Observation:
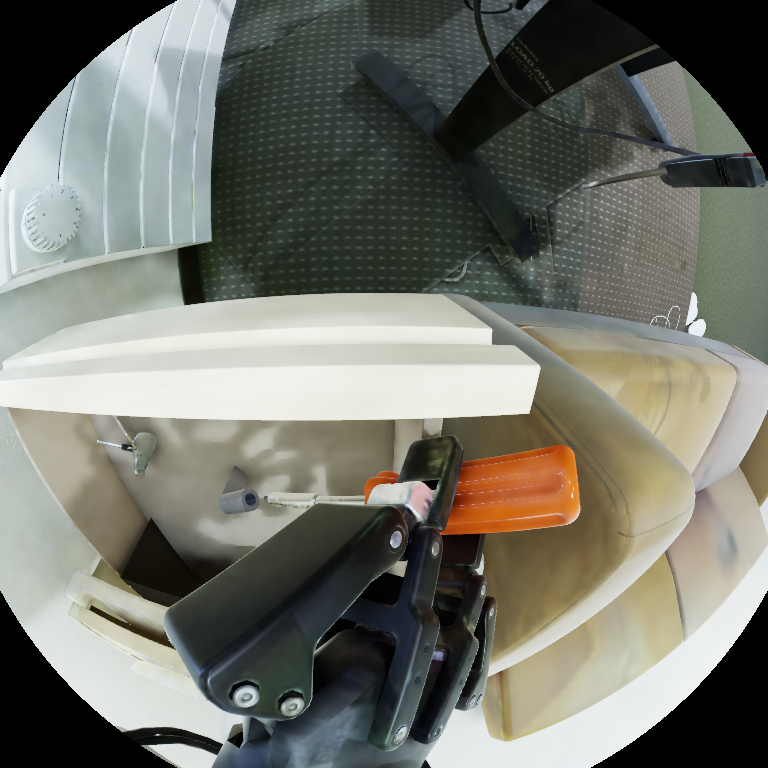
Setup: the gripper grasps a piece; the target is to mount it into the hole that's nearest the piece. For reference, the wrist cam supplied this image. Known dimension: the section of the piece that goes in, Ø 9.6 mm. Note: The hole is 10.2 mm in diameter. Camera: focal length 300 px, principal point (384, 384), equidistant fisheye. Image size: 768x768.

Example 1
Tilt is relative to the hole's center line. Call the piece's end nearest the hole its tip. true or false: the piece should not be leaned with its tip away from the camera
true
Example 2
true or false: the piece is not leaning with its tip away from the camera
false
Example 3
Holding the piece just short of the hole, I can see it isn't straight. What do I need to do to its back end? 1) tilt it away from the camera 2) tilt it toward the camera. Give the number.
1
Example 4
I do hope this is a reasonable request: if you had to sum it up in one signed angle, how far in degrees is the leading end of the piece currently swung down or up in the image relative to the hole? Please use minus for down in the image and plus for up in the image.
+8.2°
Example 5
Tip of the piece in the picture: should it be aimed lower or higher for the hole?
lower
